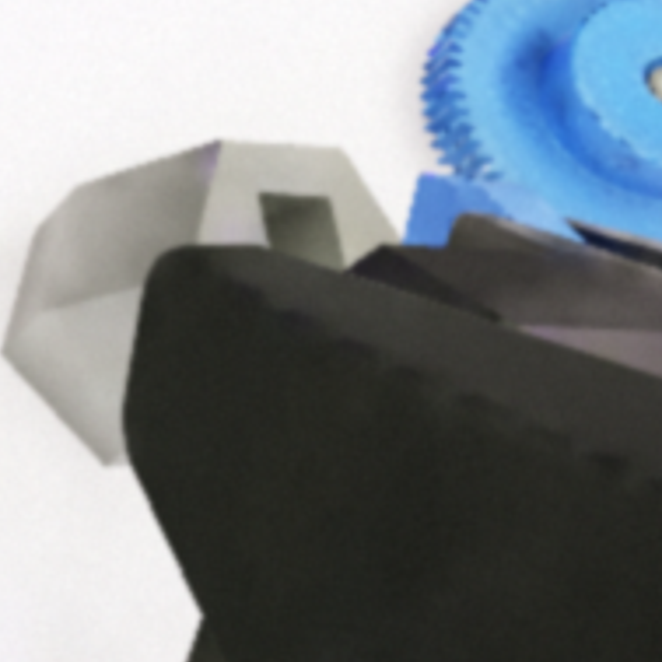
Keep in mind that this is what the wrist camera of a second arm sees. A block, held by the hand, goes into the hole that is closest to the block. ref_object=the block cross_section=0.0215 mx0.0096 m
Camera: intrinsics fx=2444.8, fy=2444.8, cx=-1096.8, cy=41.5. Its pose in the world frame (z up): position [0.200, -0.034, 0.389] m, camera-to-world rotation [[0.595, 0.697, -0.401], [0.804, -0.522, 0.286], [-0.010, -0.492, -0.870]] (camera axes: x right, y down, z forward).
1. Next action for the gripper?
Swing the block's rear end 28° toward the top of the picture and 16° away from the viewer, pivoting on its leading end. Shift the block 2.4 mm toward the bottom of the picture. Then push it straight in.

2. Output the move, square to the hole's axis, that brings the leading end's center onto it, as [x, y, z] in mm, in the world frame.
[1.8, -2.0, -0.3]

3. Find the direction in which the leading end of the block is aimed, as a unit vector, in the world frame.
[-0.64, 0.25, -0.73]

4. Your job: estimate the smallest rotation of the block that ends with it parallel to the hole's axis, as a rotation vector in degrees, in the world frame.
[-21, -20, 12]

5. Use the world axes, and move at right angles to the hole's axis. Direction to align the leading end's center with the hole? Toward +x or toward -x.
+x

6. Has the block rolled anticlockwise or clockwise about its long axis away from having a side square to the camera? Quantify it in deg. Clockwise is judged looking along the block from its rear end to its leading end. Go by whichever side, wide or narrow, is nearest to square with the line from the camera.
anticlockwise, 15°

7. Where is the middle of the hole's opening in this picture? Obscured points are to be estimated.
(312, 279)

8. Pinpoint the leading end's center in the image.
(423, 234)

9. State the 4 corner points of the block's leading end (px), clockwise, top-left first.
(418, 171), (457, 174), (427, 296), (389, 293)

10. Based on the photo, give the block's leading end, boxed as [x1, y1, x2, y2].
[389, 171, 457, 296]

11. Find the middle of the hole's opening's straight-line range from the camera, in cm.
43.4 cm

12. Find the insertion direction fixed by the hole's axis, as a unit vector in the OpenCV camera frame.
[-0.33, 0.30, 0.90]

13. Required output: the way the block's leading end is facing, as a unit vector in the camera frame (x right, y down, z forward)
[-0.17, -0.22, 0.96]

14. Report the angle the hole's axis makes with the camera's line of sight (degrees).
51°

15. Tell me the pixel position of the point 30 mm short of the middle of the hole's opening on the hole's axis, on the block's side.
(491, 235)

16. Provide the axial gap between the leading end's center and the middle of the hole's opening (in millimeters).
19.1 mm

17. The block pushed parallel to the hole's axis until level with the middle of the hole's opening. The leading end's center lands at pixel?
(312, 262)
